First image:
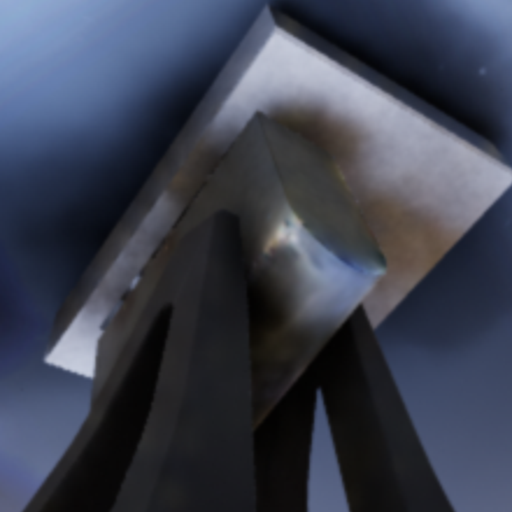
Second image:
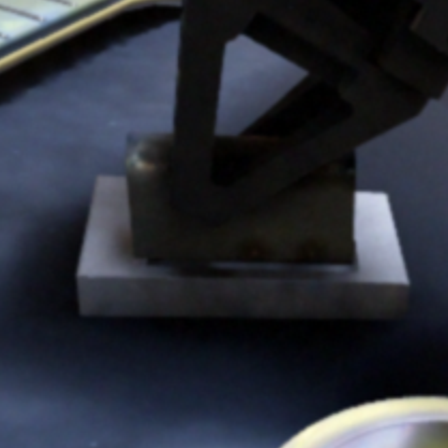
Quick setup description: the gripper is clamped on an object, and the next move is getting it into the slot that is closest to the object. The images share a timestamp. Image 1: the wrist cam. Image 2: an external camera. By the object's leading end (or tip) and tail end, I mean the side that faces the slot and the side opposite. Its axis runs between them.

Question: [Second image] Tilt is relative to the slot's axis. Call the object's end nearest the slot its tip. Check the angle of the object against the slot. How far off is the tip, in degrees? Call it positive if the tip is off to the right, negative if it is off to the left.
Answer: +2°
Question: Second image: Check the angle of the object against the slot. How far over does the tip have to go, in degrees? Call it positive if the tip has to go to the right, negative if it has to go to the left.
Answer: -2°
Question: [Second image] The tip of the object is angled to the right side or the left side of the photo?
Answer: It is angled to the right side.
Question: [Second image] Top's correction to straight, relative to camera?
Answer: 4° toward the camera.
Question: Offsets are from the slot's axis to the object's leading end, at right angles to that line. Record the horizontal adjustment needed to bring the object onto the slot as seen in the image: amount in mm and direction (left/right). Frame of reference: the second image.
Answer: 2 mm right
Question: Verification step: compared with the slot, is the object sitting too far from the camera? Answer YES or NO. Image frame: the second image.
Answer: NO
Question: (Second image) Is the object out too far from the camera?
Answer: No
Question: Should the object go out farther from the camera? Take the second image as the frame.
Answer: Yes
